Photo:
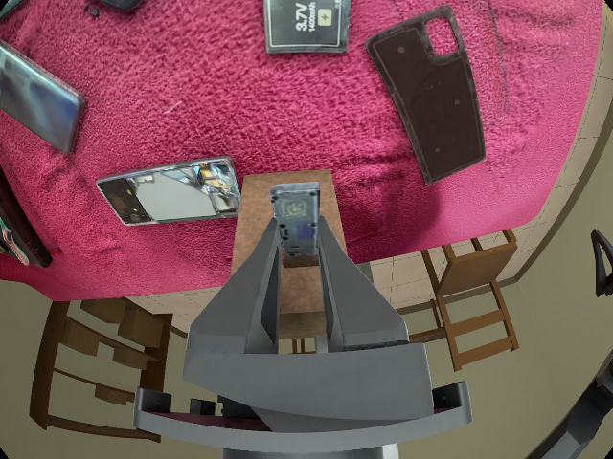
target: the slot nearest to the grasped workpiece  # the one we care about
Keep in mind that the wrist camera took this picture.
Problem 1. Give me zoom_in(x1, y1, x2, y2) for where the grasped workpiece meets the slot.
zoom_in(190, 100, 370, 280)
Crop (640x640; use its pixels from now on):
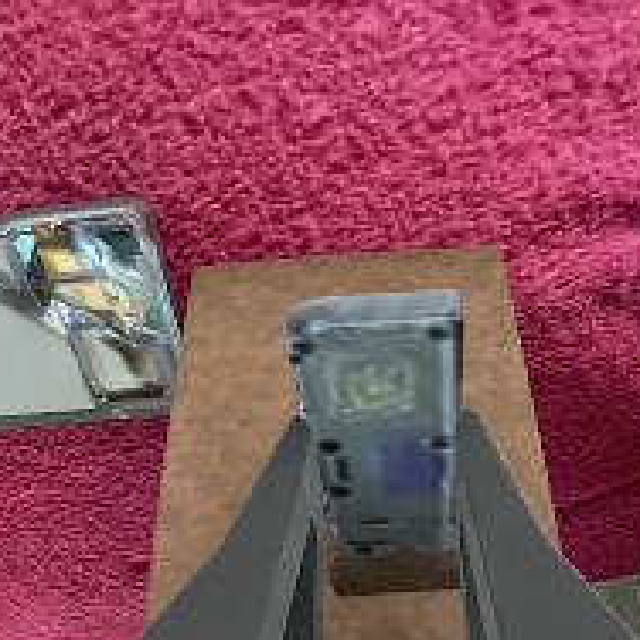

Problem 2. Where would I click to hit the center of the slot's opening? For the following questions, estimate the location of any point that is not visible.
(400, 572)

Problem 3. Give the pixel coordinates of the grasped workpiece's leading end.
(396, 547)

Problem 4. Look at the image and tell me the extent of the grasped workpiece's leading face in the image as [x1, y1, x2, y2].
[346, 533, 448, 560]

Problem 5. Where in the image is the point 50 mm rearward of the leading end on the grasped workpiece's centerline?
(377, 385)

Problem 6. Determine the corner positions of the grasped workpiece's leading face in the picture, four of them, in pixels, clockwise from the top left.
(346, 537), (446, 533), (448, 556), (346, 560)

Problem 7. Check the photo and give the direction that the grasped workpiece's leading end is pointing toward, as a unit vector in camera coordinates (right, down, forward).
[0.04, 0.51, 0.86]

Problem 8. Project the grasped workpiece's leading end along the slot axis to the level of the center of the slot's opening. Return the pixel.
(397, 561)

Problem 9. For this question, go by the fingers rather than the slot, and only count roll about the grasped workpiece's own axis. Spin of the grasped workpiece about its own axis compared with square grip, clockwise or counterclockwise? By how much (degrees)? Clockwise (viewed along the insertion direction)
Counterclockwise, 0.2°

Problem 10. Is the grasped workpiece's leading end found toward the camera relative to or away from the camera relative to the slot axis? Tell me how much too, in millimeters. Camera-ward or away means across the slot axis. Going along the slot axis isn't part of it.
Away, 2.4 mm

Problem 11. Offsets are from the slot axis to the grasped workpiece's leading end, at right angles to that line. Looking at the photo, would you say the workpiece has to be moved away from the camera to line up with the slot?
No

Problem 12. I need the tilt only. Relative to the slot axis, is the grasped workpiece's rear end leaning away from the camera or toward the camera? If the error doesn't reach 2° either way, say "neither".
Toward

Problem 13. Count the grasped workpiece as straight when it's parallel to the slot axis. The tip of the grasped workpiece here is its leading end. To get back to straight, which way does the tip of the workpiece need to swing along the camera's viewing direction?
Toward the camera
